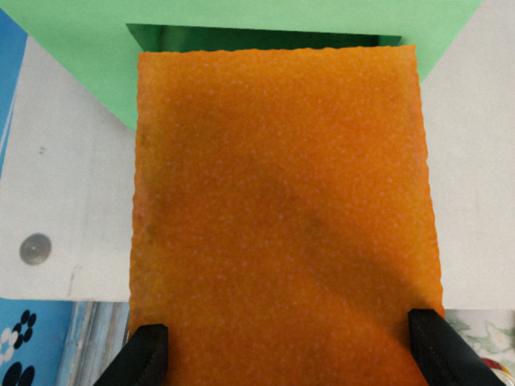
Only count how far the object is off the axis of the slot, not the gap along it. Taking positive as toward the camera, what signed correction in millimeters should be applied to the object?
-2.1 mm
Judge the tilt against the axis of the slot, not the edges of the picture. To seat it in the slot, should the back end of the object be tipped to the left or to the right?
left
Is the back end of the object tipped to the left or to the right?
right
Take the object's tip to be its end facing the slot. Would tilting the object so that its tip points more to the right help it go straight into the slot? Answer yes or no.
yes
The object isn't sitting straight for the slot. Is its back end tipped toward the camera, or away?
Away
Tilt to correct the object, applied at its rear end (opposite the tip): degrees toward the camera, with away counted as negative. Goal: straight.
5°
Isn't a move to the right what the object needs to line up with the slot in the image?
No
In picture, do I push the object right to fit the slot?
No
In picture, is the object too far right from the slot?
Yes
